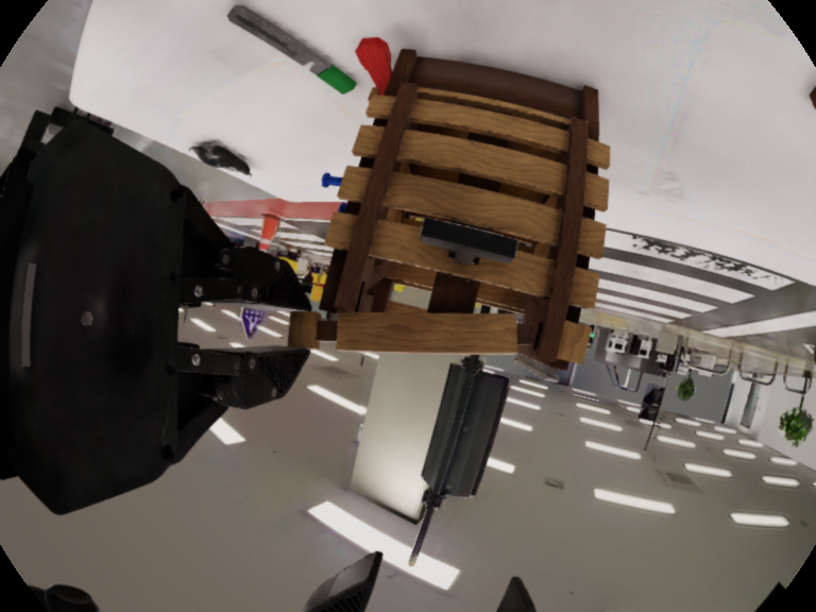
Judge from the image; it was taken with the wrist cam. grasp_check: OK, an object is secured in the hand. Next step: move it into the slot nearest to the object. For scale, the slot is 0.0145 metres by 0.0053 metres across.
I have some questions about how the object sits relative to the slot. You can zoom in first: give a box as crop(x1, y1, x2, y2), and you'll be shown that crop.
crop(450, 260, 570, 380)
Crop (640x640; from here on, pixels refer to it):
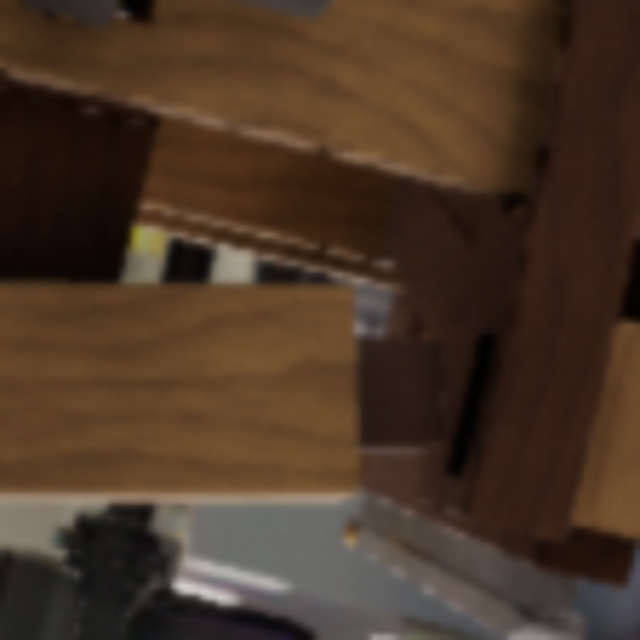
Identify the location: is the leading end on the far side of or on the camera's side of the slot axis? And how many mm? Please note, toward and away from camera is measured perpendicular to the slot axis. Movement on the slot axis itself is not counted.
Can't tell exactly from this view: probably between 8.0 mm to the camera's side and 2.0 mm to the far side. I'd look again from closer, or from another side.
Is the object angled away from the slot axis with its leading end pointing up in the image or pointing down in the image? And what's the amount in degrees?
13° up
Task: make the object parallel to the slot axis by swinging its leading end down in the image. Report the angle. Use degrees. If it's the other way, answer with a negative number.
13
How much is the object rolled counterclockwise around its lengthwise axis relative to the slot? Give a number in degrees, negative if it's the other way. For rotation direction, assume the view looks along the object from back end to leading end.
10
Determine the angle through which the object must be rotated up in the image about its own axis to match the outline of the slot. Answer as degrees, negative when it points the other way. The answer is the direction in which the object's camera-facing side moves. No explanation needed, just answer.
-10
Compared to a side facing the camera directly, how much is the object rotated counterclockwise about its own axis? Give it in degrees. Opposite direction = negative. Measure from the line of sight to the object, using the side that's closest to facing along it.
8
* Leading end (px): [441, 394]
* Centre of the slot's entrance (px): [471, 404]
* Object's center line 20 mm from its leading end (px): [258, 394]
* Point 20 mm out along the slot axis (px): [294, 361]
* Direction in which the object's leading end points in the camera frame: [0.99, 0.01, -0.11]
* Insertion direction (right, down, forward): [0.96, 0.24, -0.13]
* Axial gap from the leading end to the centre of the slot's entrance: 3.6 mm
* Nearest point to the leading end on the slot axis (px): [440, 397]
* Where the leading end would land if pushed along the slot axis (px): [472, 401]
